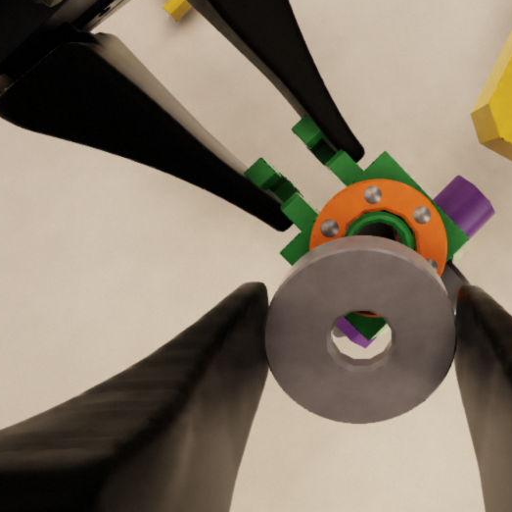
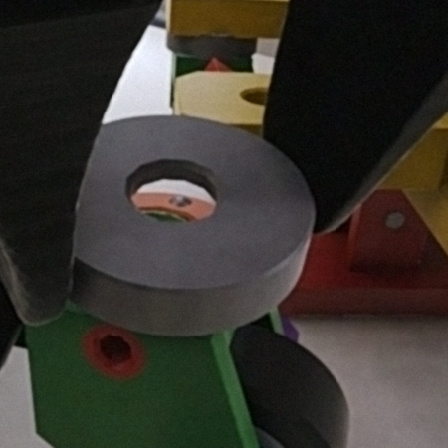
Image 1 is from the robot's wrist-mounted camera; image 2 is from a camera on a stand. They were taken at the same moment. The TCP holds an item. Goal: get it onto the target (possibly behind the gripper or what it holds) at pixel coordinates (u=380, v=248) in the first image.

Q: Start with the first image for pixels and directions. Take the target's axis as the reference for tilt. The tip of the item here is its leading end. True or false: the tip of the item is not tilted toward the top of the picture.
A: False

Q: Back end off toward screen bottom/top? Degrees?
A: Toward screen bottom, 13°

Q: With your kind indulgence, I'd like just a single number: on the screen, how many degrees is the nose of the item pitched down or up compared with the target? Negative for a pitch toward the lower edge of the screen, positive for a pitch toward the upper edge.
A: +13°

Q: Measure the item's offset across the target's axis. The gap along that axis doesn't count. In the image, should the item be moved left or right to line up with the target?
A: Right

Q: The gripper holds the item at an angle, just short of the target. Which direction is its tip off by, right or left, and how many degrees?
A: Right, 4 degrees

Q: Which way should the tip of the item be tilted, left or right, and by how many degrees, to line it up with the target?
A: Left, 4 degrees

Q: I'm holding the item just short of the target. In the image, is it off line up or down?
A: down

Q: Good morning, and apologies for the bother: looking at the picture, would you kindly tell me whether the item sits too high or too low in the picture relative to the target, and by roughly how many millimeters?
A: Too low, by 18 mm
